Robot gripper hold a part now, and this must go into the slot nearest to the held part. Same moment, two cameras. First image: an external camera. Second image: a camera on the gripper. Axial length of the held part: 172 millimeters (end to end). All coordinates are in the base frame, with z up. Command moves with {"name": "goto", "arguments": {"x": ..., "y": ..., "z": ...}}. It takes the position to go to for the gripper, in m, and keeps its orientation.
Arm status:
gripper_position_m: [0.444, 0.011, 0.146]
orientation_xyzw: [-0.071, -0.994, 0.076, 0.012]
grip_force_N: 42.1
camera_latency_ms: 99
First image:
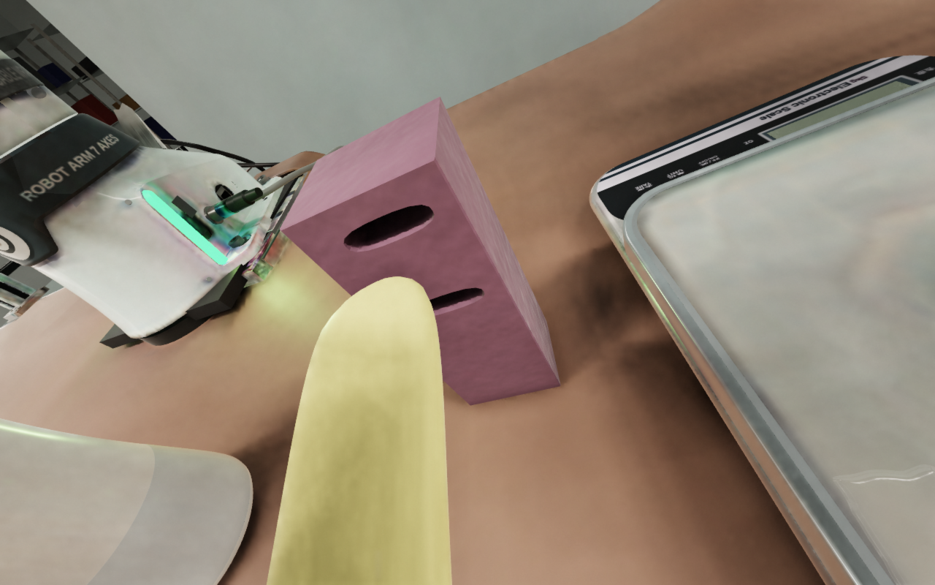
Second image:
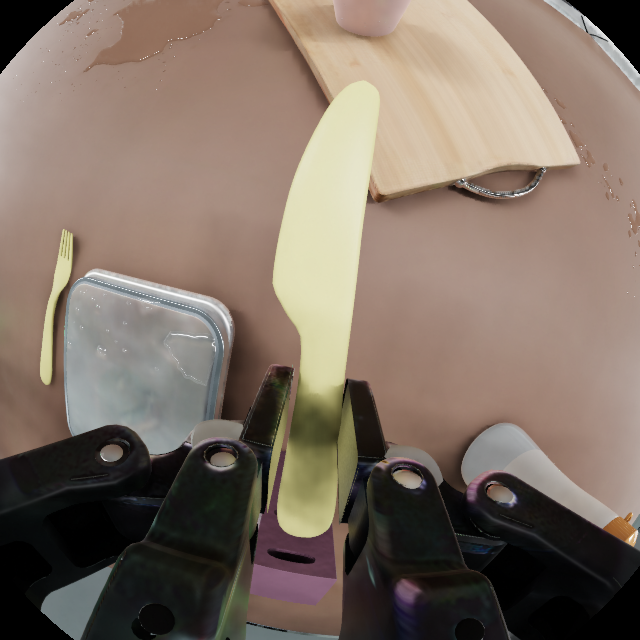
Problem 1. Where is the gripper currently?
[0.444, 0.011, 0.146]
